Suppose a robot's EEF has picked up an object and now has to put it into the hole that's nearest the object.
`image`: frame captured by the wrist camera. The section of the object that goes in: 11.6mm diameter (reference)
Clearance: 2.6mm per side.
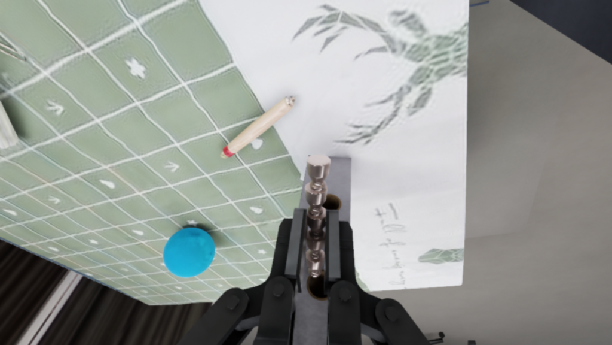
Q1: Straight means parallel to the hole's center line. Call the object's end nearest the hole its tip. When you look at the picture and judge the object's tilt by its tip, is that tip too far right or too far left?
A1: The tip is too far left.
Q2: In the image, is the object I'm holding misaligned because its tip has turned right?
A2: No
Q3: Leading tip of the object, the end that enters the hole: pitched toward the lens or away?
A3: Toward the lens
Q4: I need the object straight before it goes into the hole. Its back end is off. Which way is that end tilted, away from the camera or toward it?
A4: Away from the camera.
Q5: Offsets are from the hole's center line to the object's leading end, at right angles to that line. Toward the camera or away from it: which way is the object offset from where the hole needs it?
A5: Away
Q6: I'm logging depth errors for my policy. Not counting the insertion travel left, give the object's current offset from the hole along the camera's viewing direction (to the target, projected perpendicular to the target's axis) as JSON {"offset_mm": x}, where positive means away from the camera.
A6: {"offset_mm": 4.1}
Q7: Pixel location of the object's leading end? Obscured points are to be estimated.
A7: [314, 272]
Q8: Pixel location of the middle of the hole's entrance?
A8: [321, 284]
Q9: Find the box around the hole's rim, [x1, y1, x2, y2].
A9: [308, 271, 335, 298]
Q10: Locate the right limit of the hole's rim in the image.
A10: [335, 284]
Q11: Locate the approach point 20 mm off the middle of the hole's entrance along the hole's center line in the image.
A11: [321, 270]
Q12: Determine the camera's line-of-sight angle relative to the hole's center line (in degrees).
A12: 21.1°
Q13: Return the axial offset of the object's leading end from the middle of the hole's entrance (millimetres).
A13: 8.6 mm
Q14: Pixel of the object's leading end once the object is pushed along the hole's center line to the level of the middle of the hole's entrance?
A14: [315, 278]
